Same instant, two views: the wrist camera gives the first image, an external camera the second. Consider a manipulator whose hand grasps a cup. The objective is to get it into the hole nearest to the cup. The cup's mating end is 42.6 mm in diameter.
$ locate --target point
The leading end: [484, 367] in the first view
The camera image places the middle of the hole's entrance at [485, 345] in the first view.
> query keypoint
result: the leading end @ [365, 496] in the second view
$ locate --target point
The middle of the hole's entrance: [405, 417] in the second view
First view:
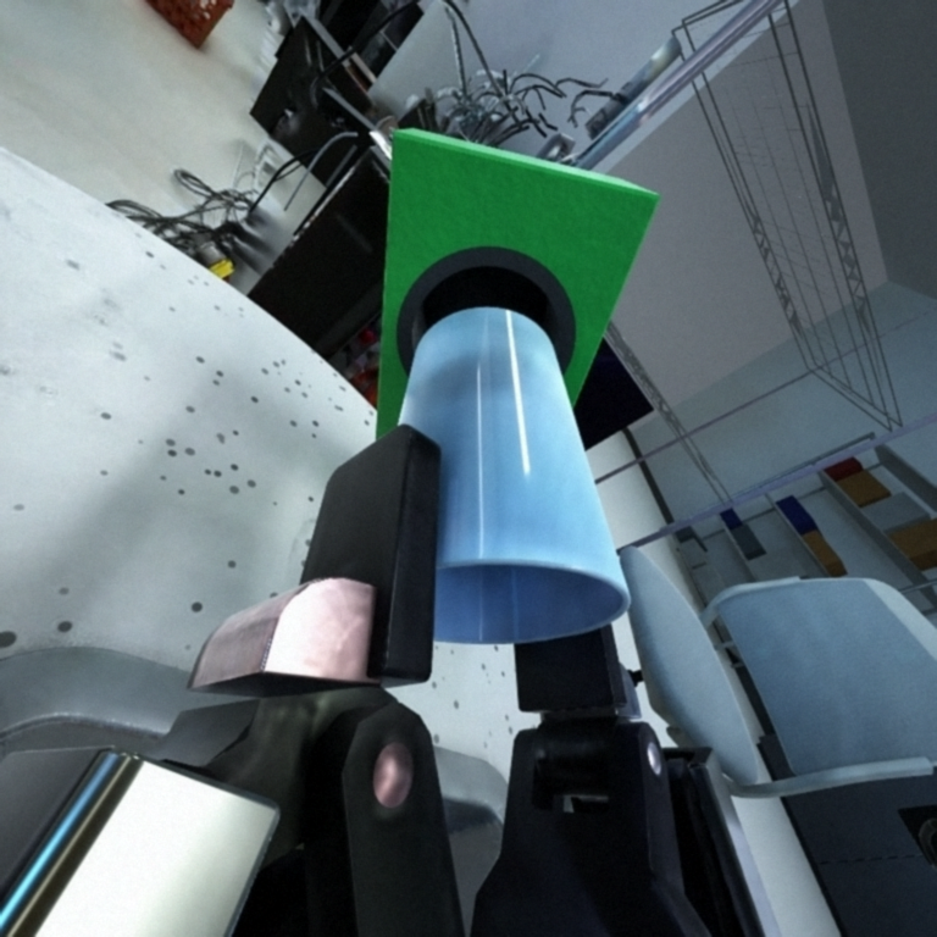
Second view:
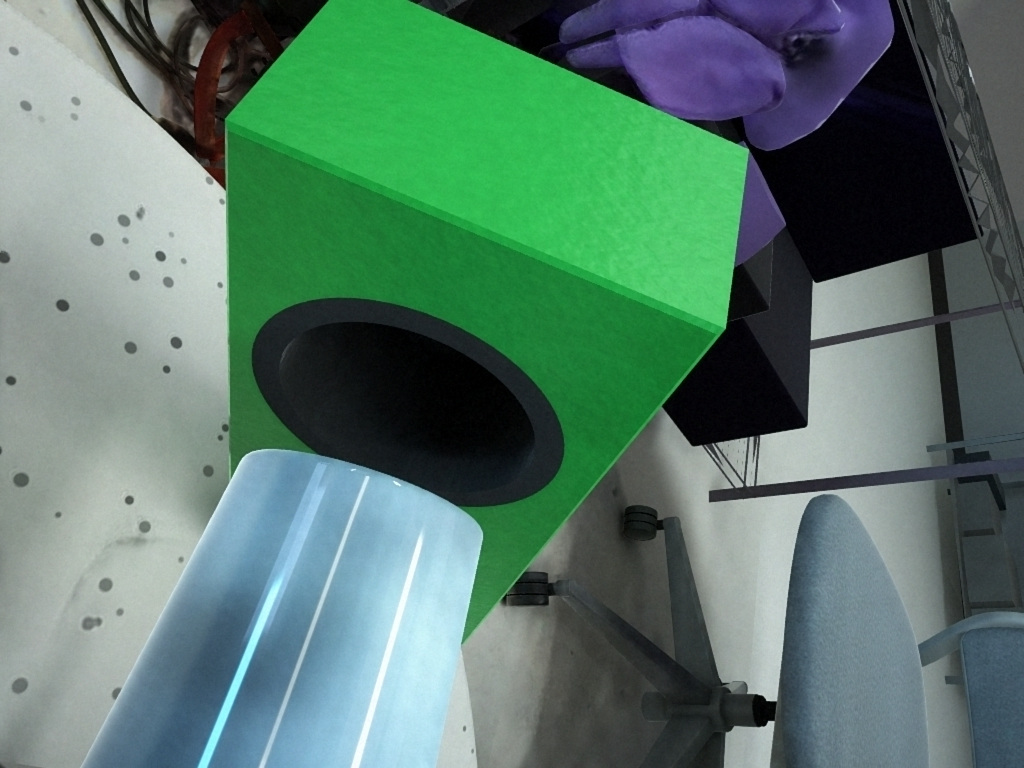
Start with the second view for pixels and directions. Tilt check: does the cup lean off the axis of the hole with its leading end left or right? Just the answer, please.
Left
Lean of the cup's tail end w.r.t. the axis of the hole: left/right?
Right
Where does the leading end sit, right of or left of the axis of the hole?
Left
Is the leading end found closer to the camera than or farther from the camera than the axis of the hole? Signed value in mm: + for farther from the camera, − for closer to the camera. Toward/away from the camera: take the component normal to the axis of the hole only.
-0.6
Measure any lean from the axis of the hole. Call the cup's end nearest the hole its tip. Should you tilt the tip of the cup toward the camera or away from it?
away
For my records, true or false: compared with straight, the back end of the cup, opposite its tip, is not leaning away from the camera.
False
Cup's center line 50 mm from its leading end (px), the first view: [488, 533]
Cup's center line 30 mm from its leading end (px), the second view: [294, 699]
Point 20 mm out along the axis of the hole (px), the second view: [360, 519]
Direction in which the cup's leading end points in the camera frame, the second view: [0.26, -0.89, 0.38]
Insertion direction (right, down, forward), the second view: [0.26, -0.75, 0.61]
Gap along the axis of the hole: 16.4 mm
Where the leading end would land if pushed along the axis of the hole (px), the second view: [402, 413]
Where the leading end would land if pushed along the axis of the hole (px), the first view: [483, 342]
